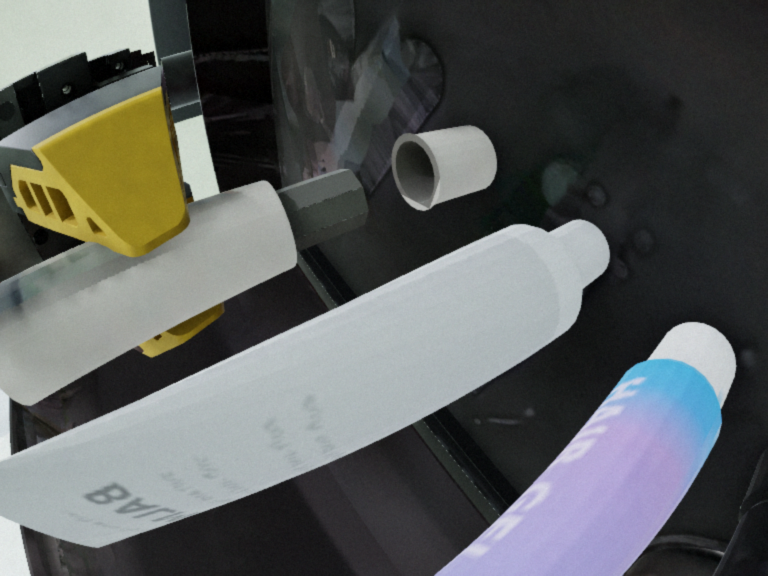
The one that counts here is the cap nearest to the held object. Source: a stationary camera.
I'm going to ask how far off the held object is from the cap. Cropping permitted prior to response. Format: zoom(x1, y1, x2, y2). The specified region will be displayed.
zoom(70, 50, 470, 450)
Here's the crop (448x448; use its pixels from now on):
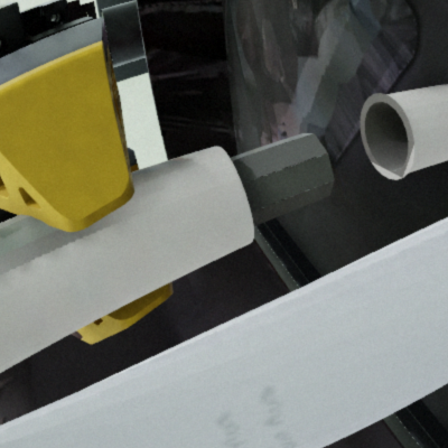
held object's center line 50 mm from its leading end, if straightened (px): (120, 235)
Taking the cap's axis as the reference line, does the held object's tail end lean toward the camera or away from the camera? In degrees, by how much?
away, 1°
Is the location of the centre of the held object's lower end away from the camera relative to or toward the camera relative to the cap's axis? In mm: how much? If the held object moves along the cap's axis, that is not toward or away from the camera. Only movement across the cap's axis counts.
away, 4.5 mm
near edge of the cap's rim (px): (406, 130)
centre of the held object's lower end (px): (316, 164)
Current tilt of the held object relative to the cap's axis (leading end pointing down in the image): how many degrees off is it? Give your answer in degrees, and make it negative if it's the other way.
-1
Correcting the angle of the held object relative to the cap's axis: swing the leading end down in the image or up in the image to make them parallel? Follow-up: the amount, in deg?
down, 1°
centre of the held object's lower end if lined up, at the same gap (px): (321, 155)
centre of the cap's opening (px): (385, 136)
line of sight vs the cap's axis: 56°
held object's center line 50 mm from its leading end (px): (122, 238)
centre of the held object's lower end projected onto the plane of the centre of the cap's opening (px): (378, 145)
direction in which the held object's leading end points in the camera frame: [0.83, -0.39, 0.39]
